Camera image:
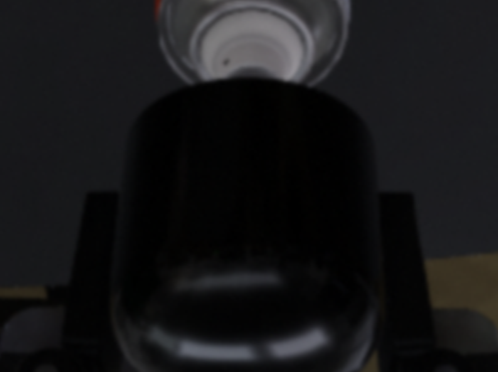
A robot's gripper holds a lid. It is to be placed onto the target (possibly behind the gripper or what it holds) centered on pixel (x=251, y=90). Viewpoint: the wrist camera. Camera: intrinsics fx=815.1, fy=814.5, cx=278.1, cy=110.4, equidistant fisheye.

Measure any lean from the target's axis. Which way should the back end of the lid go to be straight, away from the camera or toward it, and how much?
Toward the camera, 11 degrees.

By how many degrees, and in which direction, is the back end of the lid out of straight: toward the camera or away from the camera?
11°, away from the camera

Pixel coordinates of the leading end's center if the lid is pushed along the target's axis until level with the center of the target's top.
[250, 77]

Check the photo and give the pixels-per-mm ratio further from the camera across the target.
3.2

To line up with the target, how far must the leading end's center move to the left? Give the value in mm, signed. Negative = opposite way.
-0.2

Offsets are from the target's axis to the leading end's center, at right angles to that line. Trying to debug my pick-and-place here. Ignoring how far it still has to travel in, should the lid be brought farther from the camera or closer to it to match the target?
Farther

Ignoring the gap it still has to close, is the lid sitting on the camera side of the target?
Yes

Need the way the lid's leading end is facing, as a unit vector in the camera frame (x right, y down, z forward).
[-0.01, -0.78, 0.62]

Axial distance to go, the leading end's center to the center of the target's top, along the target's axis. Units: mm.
27.1 mm

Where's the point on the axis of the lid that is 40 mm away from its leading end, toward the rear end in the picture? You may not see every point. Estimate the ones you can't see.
[247, 334]

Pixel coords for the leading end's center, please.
[249, 158]
